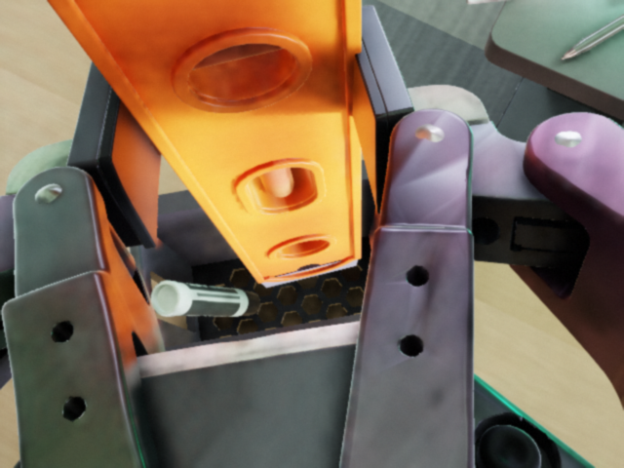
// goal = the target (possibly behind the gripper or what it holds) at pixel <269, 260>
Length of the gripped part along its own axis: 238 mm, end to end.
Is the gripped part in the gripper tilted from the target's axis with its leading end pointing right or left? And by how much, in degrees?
right, 1°

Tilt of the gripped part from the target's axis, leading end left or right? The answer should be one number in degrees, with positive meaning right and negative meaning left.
1

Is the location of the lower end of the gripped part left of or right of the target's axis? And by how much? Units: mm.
right, 19 mm

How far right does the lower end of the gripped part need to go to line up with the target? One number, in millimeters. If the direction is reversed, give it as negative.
-19

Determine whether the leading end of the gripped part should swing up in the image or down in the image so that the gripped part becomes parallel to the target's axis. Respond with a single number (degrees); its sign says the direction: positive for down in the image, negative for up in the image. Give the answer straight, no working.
-1

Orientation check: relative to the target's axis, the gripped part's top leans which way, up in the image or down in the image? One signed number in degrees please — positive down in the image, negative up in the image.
-1

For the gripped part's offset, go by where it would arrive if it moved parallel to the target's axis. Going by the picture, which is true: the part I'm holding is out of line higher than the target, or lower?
lower

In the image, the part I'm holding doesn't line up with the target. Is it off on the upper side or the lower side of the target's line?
lower

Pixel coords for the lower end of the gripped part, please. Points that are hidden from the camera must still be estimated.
(307, 268)

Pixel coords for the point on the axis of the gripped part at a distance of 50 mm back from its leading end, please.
(301, 240)

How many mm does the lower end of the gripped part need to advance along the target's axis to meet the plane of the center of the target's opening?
Can't tell exactly from nearly end-on: probably 9 to 40 mm. A side view would help.

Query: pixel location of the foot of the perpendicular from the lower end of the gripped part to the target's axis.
(265, 252)

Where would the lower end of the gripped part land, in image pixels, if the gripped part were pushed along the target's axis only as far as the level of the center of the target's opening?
(309, 275)

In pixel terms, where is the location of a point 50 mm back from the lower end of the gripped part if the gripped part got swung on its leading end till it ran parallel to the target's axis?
(303, 243)
